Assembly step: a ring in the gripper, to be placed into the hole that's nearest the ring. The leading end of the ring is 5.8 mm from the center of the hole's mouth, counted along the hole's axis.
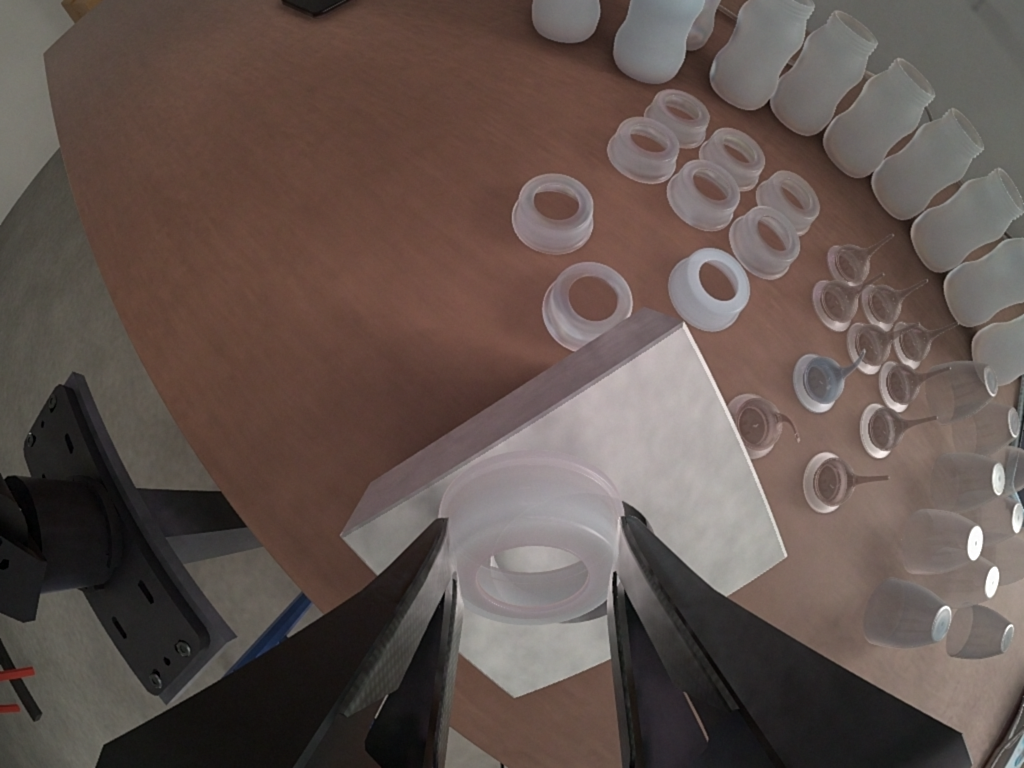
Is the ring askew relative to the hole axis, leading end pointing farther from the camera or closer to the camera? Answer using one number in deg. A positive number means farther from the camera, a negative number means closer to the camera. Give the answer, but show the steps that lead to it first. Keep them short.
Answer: Leading end at (531, 521)
10 mm back along its center line: (532, 552)
If it were straight, that would be at (533, 545)
The difference has a component of 7.7 px farther from the camera
At about 3.53 px/mm, that's 7.7 / 3.53 = 2.2 mm
Its rear end leans asin(2.2 / 10) = 13° that way, so its leading end points closer to the camera
Answer: -13
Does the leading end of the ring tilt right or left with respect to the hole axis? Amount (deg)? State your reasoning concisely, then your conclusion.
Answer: Leading end at (531, 521)
10 mm back along its center line: (532, 552)
If it were straight, that would be at (533, 545)
The difference has a component of 2.6 px left
At about 4.48 px/mm, that's 2.6 / 4.48 = 0.6 mm
Its rear end leans asin(0.6 / 10) = 3° that way, so its leading end points right
Answer: 3° right
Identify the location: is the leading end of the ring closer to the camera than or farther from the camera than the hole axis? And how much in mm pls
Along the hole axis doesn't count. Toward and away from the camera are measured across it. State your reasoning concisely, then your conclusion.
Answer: Leading end at (531, 521), hole at (575, 565)
Gap along the axis ≈ 5.8 mm
Pushed straight in, it lands at (530, 509)
Its miss has a component of 62.8 px closer to the camera
Scale that way ≈ 3.03 px/mm
Offset = 62.8 / 3.03 = 20.7 mm
Answer: 20.7 mm closer
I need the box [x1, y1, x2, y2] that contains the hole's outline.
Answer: [490, 493, 657, 623]
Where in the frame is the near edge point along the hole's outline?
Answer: (566, 494)
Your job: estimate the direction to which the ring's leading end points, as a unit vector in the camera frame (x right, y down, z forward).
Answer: [0.01, -0.48, 0.88]
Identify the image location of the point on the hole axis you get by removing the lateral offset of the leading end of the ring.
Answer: (578, 578)
